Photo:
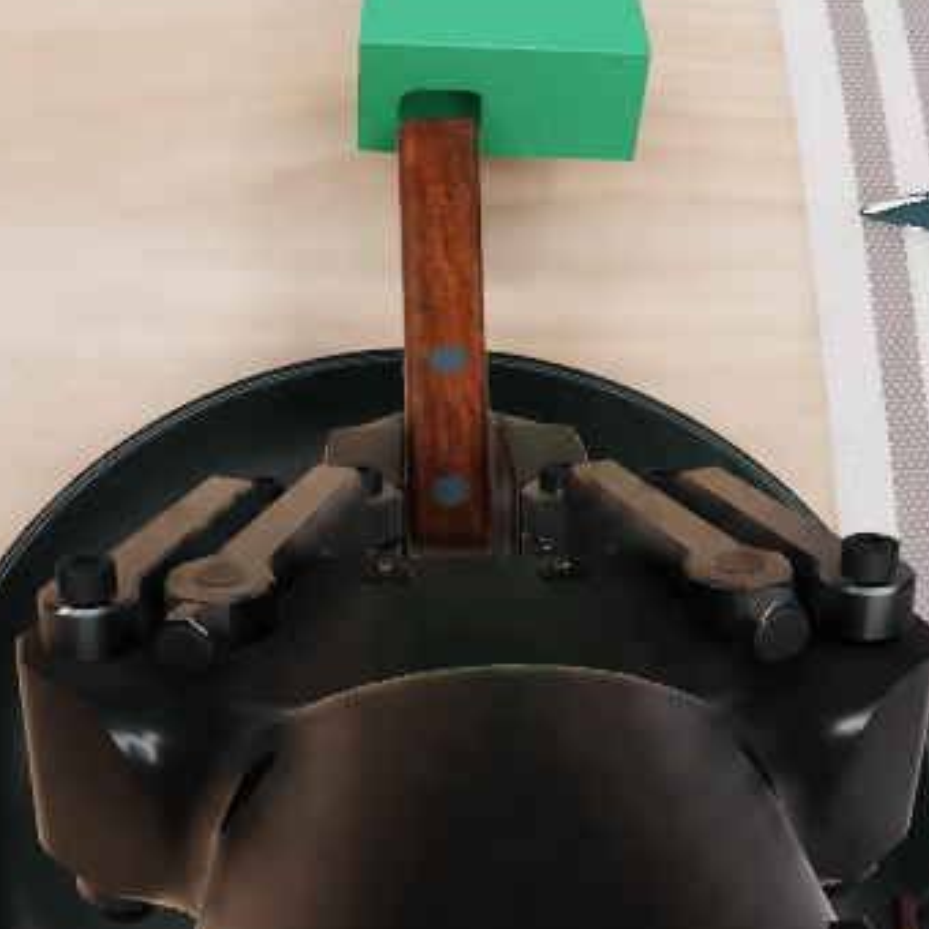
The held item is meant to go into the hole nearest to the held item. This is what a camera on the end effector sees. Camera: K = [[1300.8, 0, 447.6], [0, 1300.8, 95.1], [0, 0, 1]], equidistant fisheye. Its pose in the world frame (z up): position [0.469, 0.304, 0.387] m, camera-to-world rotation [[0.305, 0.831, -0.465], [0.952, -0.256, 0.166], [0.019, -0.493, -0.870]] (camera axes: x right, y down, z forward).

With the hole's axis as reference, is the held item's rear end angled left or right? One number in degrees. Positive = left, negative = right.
-1.7
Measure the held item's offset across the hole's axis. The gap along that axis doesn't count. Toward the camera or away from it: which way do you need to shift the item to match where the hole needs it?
Toward
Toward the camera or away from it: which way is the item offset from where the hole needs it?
Away
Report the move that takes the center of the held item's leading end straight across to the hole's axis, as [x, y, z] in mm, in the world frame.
[-1.2, 0.8, 3.1]
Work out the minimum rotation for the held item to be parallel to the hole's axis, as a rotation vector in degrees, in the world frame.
[-2, -8, -2]
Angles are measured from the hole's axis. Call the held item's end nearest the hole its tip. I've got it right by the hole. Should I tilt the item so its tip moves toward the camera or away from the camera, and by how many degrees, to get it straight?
Tip away from the camera, 8.1°
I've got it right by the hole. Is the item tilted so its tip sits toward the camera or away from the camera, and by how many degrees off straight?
Tip toward the camera, 8.1°
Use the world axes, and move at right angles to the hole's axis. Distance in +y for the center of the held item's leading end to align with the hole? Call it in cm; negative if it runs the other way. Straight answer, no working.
0.1
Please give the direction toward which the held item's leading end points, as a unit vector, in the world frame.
[-0.92, 0.27, -0.28]
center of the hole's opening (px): (439, 112)
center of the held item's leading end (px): (437, 133)
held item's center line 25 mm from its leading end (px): (440, 223)
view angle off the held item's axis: 45.7°
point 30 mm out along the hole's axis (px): (438, 205)
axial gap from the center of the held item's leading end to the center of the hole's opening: 0.3 cm
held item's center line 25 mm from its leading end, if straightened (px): (436, 210)
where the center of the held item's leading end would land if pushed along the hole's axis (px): (437, 125)
